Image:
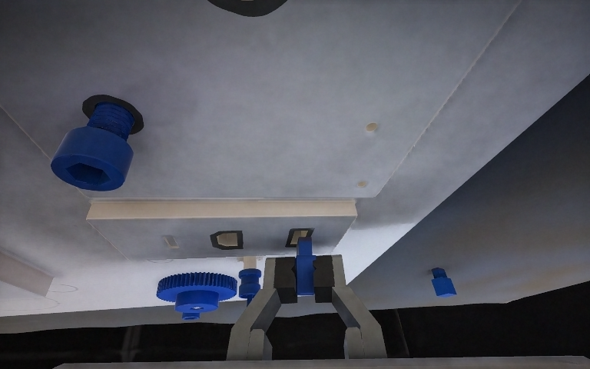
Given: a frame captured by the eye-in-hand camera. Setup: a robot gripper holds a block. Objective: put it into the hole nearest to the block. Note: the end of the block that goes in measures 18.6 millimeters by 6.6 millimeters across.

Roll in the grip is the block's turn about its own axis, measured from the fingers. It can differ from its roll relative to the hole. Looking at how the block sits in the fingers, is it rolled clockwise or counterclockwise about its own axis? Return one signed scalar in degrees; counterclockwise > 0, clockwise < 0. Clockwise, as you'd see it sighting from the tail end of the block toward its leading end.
-9
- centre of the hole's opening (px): [298, 238]
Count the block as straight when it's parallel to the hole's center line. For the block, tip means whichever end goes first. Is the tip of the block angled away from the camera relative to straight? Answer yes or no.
no
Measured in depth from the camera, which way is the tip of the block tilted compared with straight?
Toward the camera
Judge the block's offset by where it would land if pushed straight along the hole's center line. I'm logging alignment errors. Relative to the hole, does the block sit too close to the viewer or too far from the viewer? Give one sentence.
It sits too far from the viewer.
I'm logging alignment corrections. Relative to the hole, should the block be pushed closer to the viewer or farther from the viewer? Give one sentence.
It should be pushed closer to the viewer.
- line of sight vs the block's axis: 73 degrees
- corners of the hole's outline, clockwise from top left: [294, 230], [309, 230], [302, 245], [289, 245]
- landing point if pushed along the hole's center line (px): [303, 239]
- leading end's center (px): [303, 242]
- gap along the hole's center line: 1.6 mm
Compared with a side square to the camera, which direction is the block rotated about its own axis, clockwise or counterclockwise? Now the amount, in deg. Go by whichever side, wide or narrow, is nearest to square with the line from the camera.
6 degrees clockwise
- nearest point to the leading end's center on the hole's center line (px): [299, 241]
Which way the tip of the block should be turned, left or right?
It should be turned to the left.
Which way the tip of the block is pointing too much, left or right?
It points too much to the right.
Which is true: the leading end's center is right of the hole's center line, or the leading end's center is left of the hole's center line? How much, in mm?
2.2 mm right
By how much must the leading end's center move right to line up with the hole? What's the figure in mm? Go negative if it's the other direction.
-2.2
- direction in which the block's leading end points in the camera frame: [-0.02, -0.87, 0.49]
